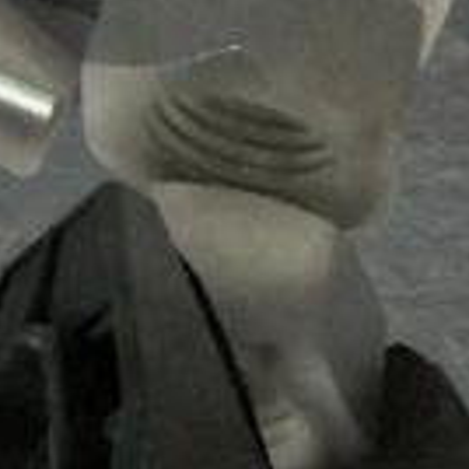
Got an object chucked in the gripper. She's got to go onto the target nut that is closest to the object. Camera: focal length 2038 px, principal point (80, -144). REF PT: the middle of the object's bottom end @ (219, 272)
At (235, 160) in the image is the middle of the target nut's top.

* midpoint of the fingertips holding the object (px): (219, 325)
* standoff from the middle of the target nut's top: 3.7 mm
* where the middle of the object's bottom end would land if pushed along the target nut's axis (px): (230, 230)
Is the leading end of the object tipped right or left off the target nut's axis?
left
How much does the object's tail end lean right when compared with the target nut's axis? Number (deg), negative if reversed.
4
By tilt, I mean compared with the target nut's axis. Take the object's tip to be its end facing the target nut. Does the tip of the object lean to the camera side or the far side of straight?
It leans to the far side, by 8°.
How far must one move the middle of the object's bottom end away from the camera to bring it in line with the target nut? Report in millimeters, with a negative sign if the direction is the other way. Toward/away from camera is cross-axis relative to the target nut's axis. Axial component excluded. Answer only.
-11.5
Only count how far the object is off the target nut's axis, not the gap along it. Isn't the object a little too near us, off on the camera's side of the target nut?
No
